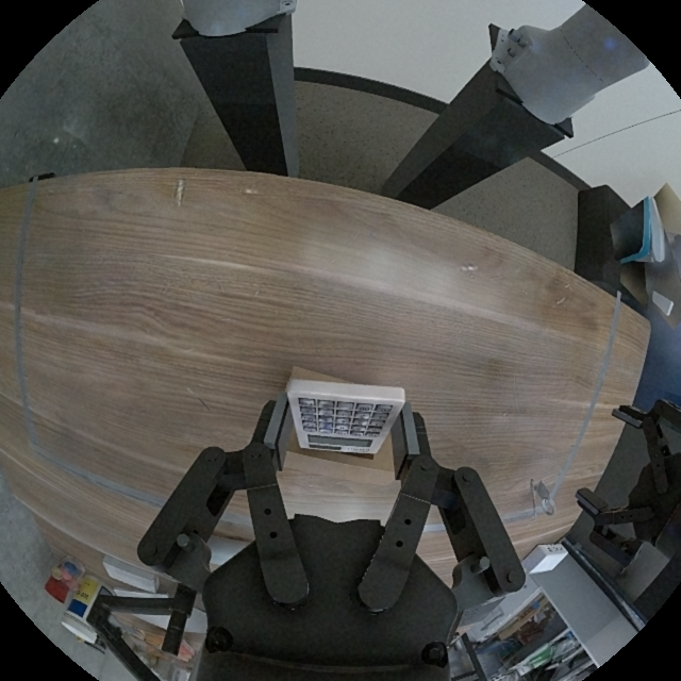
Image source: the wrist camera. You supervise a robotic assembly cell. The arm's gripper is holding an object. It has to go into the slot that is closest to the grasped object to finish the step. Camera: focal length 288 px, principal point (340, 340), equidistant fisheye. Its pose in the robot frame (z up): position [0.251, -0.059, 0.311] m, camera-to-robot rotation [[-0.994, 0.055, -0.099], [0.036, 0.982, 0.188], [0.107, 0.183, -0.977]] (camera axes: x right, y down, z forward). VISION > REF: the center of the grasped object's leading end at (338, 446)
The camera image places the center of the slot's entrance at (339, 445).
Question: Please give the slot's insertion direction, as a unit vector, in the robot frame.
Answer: [0.29, 0.78, -0.56]
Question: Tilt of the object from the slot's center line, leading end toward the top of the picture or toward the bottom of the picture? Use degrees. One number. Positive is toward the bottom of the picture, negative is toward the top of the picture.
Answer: -7.3
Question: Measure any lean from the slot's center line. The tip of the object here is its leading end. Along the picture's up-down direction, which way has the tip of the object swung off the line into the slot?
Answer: Upward
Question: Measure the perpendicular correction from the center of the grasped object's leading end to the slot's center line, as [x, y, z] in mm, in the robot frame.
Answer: [-7.7, -3.7, -9.0]
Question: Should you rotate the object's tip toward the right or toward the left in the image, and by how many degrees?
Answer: Toward the left, 15.6°
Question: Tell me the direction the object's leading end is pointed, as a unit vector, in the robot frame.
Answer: [0.00, 0.75, -0.66]
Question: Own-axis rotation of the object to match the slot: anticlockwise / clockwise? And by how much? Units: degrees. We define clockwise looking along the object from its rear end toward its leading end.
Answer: 2.2° clockwise
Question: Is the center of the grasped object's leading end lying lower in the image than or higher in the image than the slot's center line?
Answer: lower
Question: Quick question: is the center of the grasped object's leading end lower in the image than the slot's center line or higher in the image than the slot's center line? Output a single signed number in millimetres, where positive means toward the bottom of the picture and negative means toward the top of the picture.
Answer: 10.3
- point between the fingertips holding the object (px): (343, 413)
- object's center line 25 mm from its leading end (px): (340, 435)
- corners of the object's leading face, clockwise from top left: (301, 437), (376, 444), (376, 454), (300, 447)
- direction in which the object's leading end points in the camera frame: [-0.05, 0.62, 0.79]
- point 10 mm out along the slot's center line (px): (343, 440)
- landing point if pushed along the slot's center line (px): (330, 456)
